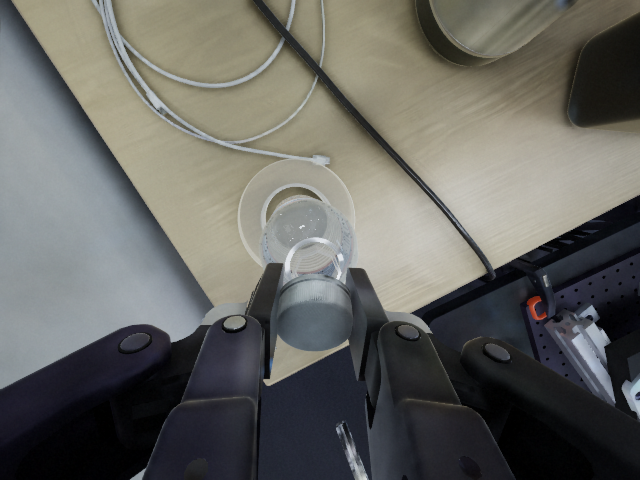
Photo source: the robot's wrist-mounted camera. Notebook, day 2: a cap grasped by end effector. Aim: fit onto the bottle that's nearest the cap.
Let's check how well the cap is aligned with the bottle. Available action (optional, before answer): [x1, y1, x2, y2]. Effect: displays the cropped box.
[230, 220, 370, 360]
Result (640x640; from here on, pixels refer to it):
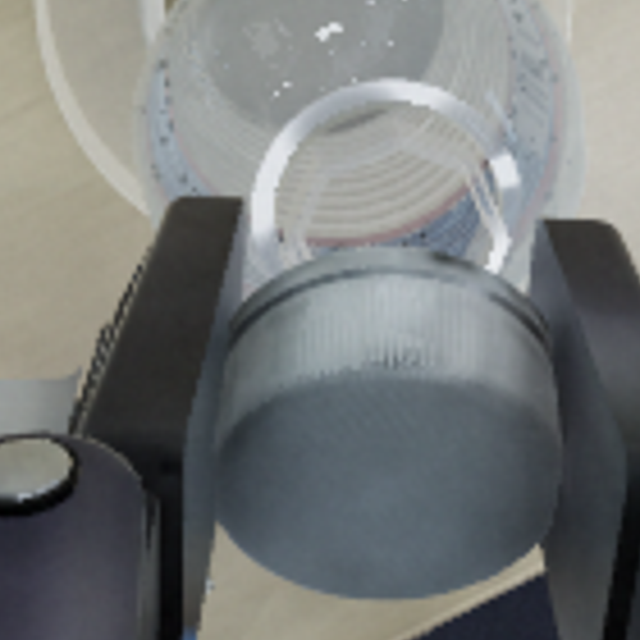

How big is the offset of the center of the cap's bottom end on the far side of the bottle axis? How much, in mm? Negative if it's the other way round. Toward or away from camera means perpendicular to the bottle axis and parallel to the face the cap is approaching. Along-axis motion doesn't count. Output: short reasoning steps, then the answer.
Leading end at (387, 376), bottle at (398, 245)
Gap along the axis ≈ 23.9 mm
Pushed straight on, it lands at (364, 275)
Its miss has a component of 19.3 px away from the camera
Scale that way ≈ 9.1 px/mm
Offset = 19.3 / 9.1 = 2.1 mm
Final answer: 2.1

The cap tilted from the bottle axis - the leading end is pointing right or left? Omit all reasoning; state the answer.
right

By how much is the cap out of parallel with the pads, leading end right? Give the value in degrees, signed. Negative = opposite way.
0

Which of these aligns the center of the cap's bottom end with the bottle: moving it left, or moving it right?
right

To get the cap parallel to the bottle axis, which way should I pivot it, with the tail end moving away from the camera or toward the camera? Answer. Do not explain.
toward

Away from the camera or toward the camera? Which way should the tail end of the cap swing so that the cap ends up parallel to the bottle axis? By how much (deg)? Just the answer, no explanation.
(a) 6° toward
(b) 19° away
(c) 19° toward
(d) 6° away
c
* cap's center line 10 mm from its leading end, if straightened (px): (401, 434)
